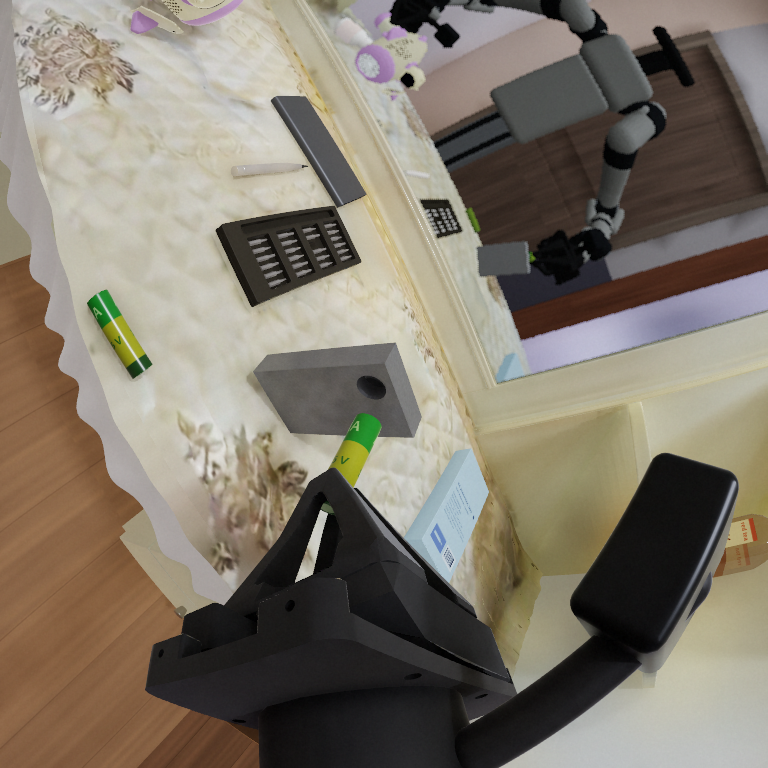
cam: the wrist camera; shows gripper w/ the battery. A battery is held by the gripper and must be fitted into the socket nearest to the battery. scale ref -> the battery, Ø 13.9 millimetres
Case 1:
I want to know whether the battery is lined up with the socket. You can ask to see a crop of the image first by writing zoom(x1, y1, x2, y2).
zoom(280, 330, 440, 490)
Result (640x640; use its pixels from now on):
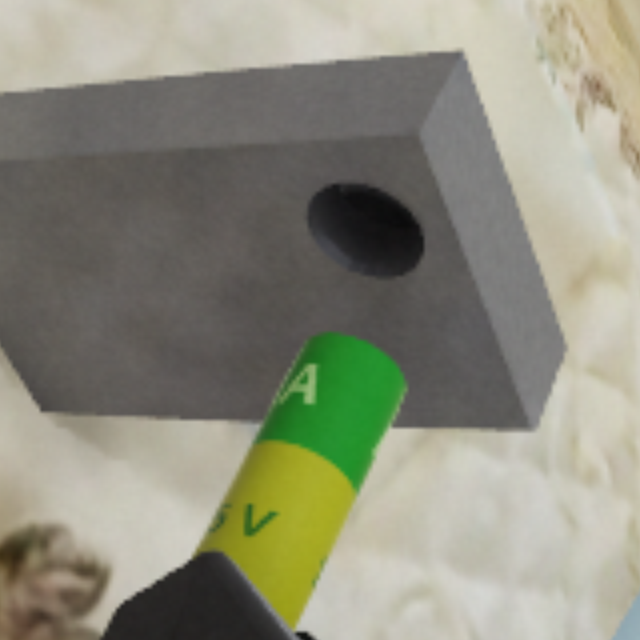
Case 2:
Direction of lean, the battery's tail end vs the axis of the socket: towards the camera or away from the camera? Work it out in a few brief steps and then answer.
If it were straight, the battery would be seen about 52° from end-on
It's seen about 56° from end-on
Its tail end leans 56 - 52 = 4° away from the camera, so its leading end points towards the camera
Answer: away
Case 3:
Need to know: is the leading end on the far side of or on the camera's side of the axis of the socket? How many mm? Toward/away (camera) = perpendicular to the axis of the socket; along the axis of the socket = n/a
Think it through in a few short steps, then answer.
Leading end at (357, 363), socket at (364, 231)
Gap along the axis ≈ 22.6 mm
Pushed straight in, it lands at (416, 243)
Its miss has a component of 12.9 px towards the camera
Scale that way ≈ 5.12 px/mm
Offset = 12.9 / 5.12 = 2.5 mm
Answer: 2.5 mm to the camera's side
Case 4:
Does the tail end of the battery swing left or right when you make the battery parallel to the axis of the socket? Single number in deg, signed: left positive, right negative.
0
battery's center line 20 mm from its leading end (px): (294, 490)
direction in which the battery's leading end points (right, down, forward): [0.35, -0.69, 0.64]
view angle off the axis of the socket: 47°
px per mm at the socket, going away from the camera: 5.1
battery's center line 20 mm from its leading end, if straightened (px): (297, 484)
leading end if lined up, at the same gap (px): (302, 349)
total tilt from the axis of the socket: 5°
